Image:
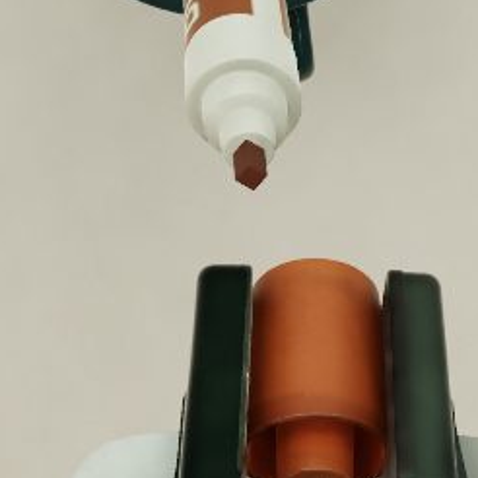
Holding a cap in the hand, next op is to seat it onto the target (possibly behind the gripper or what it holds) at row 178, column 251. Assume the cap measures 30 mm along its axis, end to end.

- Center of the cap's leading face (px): (314, 300)
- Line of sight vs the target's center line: 39°
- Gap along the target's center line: 16.5 mm
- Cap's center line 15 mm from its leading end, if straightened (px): (326, 382)
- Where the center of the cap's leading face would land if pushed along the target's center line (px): (304, 221)
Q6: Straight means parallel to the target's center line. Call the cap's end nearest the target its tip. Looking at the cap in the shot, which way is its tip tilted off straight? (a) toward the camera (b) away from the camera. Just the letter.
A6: a
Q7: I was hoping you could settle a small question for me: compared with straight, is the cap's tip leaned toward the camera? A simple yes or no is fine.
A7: Yes
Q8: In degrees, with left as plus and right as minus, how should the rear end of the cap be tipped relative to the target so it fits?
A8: -6°
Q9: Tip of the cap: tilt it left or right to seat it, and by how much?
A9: Left by 6°
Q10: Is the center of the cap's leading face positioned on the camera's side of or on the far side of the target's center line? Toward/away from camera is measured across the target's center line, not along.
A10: Far side
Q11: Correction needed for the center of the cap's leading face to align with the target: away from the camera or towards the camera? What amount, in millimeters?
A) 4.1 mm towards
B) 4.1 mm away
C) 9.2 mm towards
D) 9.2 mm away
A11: C
